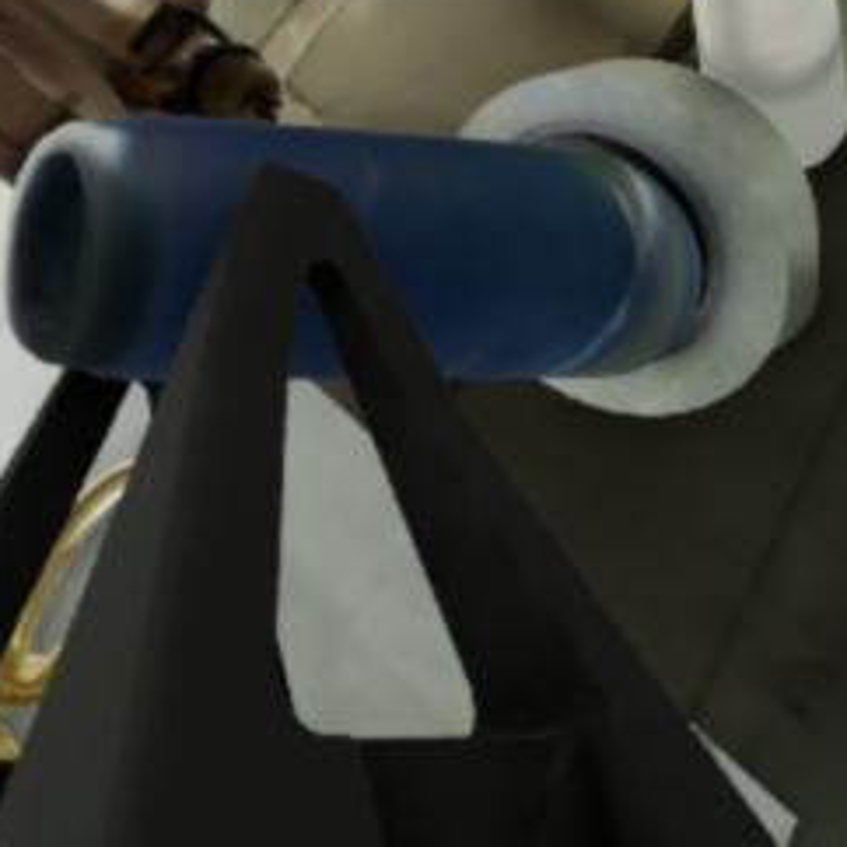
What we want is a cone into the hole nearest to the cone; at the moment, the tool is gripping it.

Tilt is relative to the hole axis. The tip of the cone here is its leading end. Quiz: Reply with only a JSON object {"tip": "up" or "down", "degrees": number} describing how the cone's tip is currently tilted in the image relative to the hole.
{"tip": "down", "degrees": 14.2}
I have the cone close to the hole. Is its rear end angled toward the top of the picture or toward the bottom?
Top
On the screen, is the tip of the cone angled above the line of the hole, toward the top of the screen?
No
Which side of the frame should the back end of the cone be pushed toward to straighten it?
Right
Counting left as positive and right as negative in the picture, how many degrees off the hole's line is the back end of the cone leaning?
9.9°
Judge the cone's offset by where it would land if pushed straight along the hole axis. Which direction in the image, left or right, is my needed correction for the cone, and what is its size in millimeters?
Left, 6.6 mm
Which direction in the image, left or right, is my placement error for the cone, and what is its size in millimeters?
Right, 6.6 mm
